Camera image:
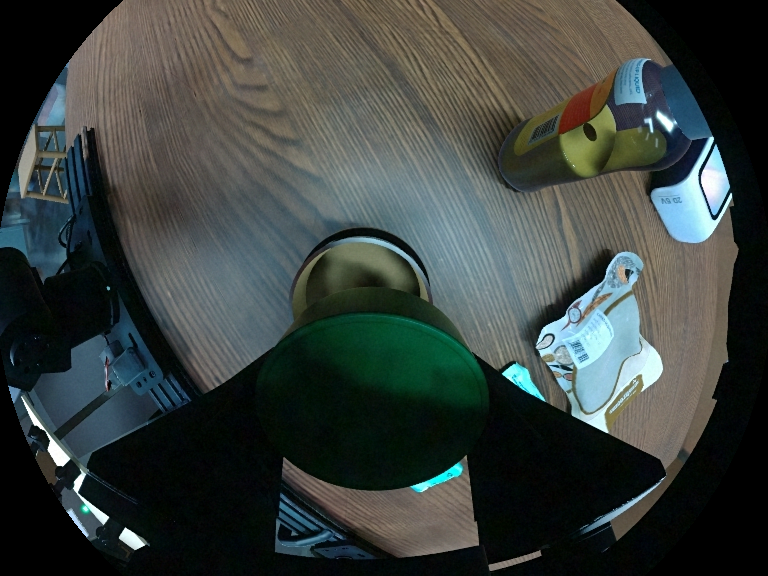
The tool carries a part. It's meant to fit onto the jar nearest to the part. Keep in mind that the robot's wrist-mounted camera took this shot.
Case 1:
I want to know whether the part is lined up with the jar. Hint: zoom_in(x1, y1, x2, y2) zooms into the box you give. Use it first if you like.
zoom_in(240, 140, 600, 500)
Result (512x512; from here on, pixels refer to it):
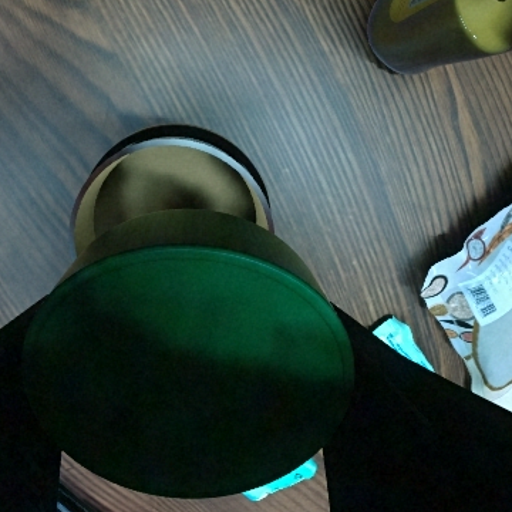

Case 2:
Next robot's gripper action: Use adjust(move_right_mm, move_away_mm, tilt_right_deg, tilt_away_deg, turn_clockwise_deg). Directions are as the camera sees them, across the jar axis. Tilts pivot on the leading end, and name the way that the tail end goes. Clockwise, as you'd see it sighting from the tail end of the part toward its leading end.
adjust(-7.0, -17.7, 1, -1, 0)
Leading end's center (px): (189, 344)
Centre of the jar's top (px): (170, 245)
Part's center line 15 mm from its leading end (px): (187, 382)
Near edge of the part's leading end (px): (202, 209)
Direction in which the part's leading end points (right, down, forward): [-0.01, -0.23, 0.97]
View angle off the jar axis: 18°
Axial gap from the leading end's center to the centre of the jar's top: 21.9 mm
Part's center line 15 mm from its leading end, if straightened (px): (188, 382)
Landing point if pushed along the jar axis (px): (189, 304)
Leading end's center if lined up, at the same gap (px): (164, 275)
